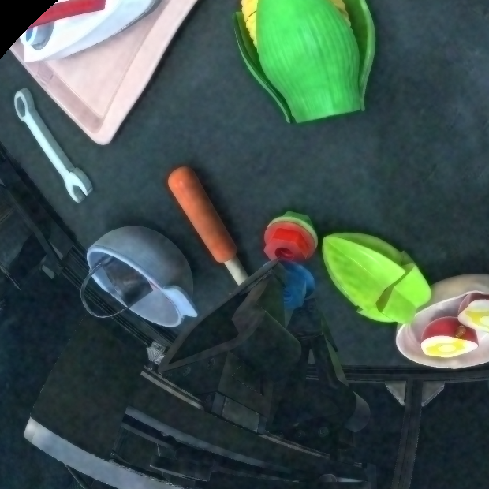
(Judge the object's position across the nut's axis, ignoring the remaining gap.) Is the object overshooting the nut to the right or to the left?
right
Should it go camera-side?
Yes.
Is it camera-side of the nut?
No.
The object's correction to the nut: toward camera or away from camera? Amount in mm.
Toward camera, 5.3 mm.
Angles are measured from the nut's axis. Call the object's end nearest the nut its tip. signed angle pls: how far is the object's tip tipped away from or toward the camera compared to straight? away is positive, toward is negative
+4.2°
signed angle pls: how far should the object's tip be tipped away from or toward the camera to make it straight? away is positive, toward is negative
-4.2°
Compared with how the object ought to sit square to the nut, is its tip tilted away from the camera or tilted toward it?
Away from the camera
